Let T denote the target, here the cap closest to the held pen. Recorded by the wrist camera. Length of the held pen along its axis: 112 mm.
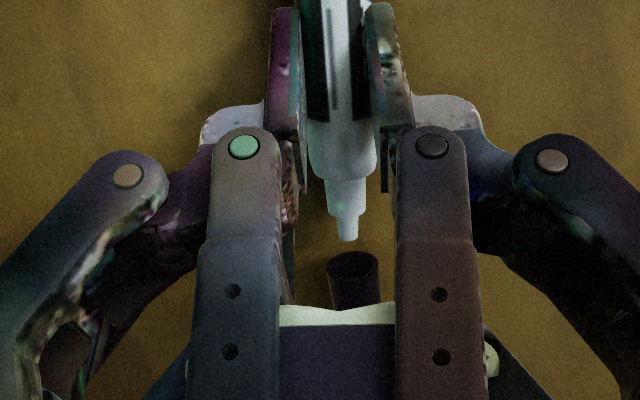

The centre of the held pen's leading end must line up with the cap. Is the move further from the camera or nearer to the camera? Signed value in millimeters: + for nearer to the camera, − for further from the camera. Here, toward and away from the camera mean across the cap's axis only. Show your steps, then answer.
Leading end at (348, 236), cap at (351, 265)
Gap along the axis ≈ 9.4 mm
Pushed straight in, it lands at (352, 265)
Its miss has a component of 0.2 px nearer to the camera
Scale that way ≈ 2.06 px/mm
Offset = 0.2 / 2.06 = 0.1 mm
Answer: -0.1
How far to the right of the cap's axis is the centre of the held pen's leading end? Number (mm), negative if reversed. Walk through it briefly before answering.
Leading end at (348, 236), cap at (351, 265)
Gap along the axis ≈ 9.4 mm
Pushed straight in, it lands at (352, 265)
Its miss has a component of 0.7 px to the right
Scale that way ≈ 3.67 px/mm
Offset = 0.7 / 3.67 = 0.2 mm
Answer: 0.2
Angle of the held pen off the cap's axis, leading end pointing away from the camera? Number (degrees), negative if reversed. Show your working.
Leading end at (348, 236)
50 mm back along its center line: (336, 49)
If it were straight, that would be at (322, 50)
The difference has a component of 0.7 px nearer to the camera
At about 1.12 px/mm, that's 0.7 / 1.12 = 0.6 mm
Its back end leans asin(0.6 / 50) = 1° that way, so its leading end points further from the camera
Answer: 1
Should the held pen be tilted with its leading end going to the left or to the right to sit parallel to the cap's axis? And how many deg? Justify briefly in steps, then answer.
Leading end at (348, 236)
50 mm back along its center line: (336, 49)
If it were straight, that would be at (322, 50)
The difference has a component of 14.3 px to the right
At about 4.39 px/mm, that's 14.3 / 4.39 = 3.3 mm
Its back end leans asin(3.3 / 50) = 4° that way, so its leading end points to the left
Answer: Right, 4°
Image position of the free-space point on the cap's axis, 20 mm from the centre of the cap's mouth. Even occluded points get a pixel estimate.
(342, 201)
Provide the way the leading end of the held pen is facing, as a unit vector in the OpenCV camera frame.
[0.07, 0.88, 0.48]
